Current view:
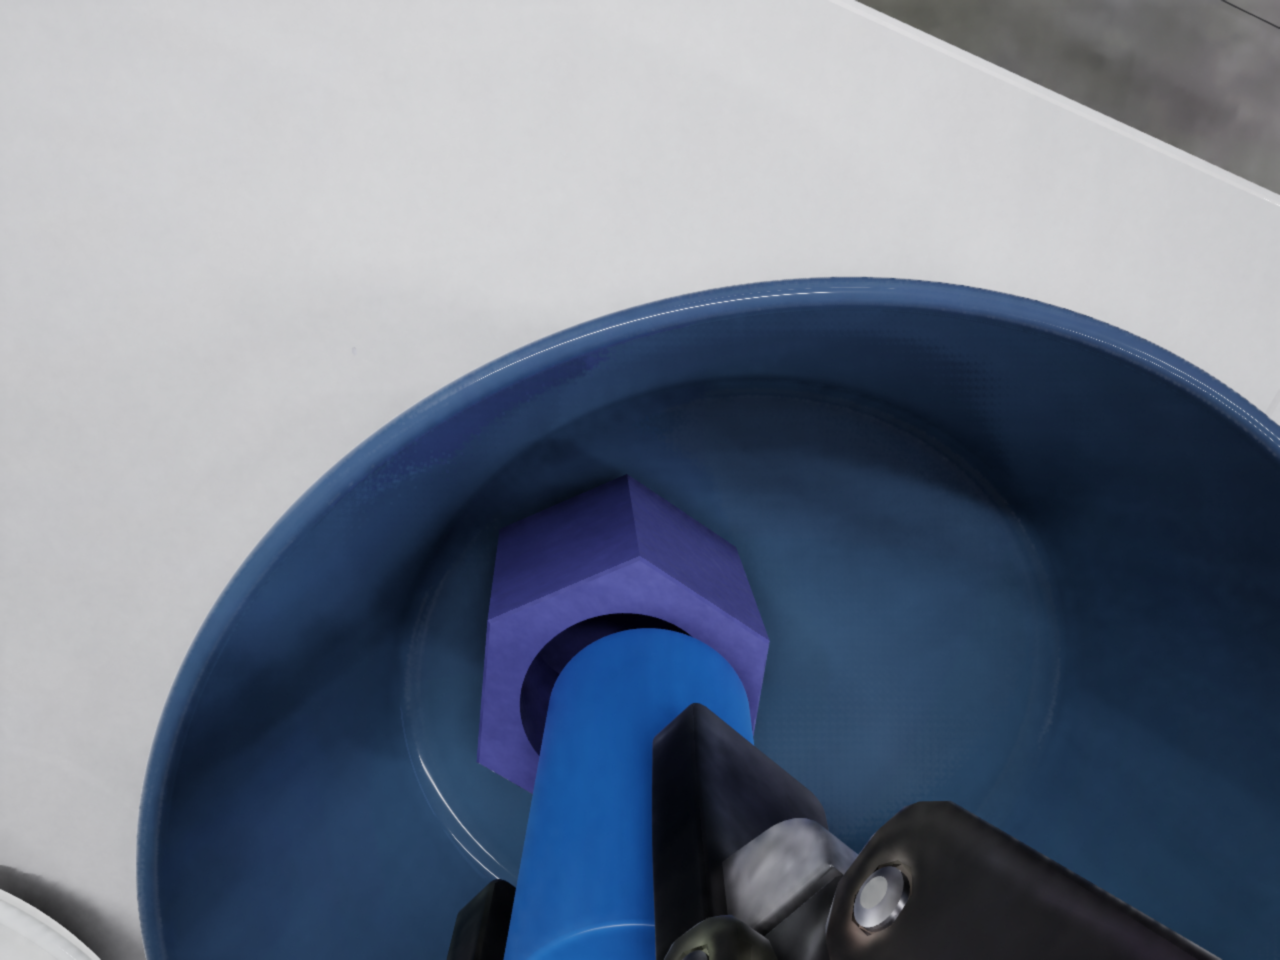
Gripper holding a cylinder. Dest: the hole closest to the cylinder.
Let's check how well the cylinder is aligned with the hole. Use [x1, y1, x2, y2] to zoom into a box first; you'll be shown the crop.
[400, 400, 960, 960]
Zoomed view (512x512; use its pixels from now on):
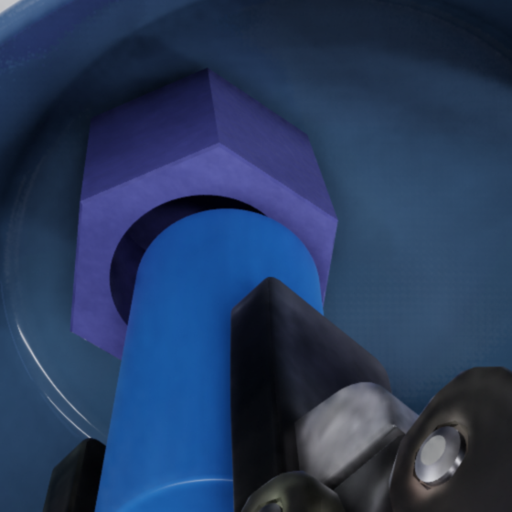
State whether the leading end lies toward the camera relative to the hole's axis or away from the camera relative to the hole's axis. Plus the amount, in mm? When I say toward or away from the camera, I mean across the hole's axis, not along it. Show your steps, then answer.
Leading end at (227, 288), hole at (202, 278)
Gap along the axis ≈ 2.7 mm
Pushed straight in, it lands at (226, 279)
Its miss has a component of 4.5 px away from the camera
Scale that way ≈ 5.28 px/mm
Offset = 4.5 / 5.28 = 0.9 mm
Final answer: away, 0.9 mm
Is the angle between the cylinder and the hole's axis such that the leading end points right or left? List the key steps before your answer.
Leading end at (227, 288)
30 mm back along its center line: (224, 409)
If it were straight, that would be at (243, 407)
The difference has a component of 18.9 px left
At about 7.39 px/mm, that's 18.9 / 7.39 = 2.6 mm
Its rear end leans asin(2.6 / 30) = 5° that way, so its leading end points right
Final answer: right
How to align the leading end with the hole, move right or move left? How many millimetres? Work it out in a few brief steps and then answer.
Leading end at (227, 288), hole at (202, 278)
Gap along the axis ≈ 2.7 mm
Pushed straight in, it lands at (226, 279)
Its miss has a component of 23.3 px right
Scale that way ≈ 6.08 px/mm
Offset = 23.3 / 6.08 = 3.8 mm
Final answer: left, 3.8 mm
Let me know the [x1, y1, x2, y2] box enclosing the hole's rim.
[110, 195, 294, 356]
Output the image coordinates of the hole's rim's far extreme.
(211, 355)
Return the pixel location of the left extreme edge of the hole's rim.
(110, 289)
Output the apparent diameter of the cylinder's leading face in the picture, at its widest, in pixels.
184 px
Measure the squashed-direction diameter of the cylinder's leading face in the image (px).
157 px
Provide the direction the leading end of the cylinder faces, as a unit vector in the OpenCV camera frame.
[0.02, -0.35, 0.94]
